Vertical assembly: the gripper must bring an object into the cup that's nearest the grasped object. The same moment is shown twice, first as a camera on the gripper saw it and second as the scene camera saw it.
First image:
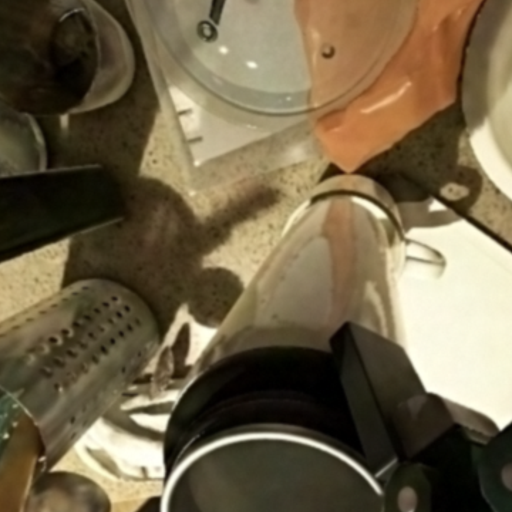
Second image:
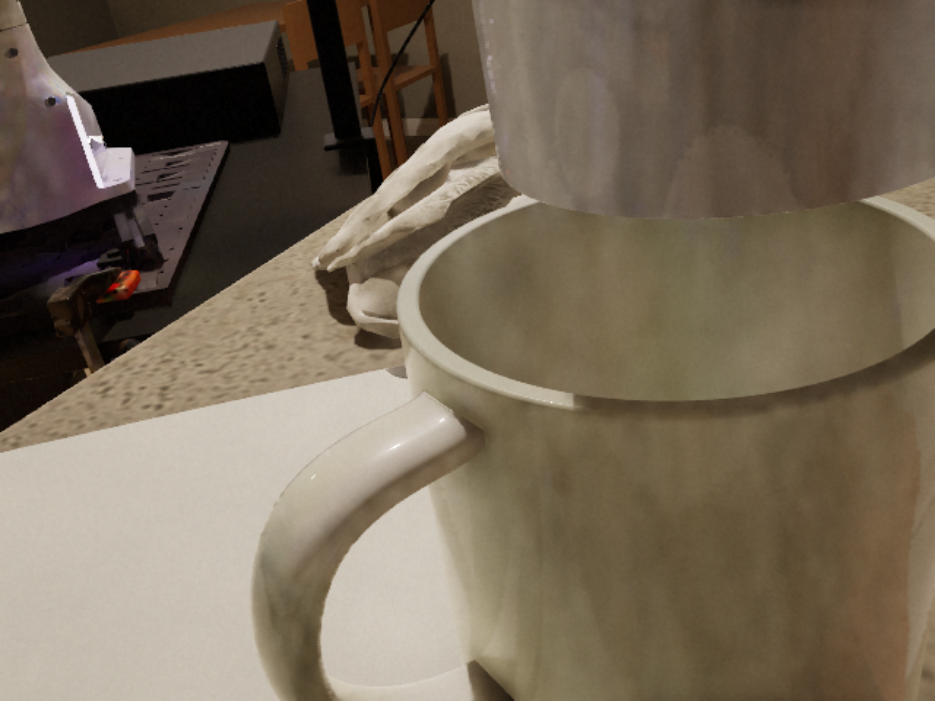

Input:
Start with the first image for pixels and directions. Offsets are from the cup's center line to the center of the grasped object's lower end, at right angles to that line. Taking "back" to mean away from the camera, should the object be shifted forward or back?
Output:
back

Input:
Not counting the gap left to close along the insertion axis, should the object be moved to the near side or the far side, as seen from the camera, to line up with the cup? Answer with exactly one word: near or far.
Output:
far

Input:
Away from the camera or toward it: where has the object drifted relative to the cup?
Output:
Toward it

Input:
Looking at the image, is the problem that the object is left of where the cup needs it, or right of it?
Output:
It's left of it.

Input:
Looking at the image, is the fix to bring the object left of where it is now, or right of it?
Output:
The fix is to bring it right.
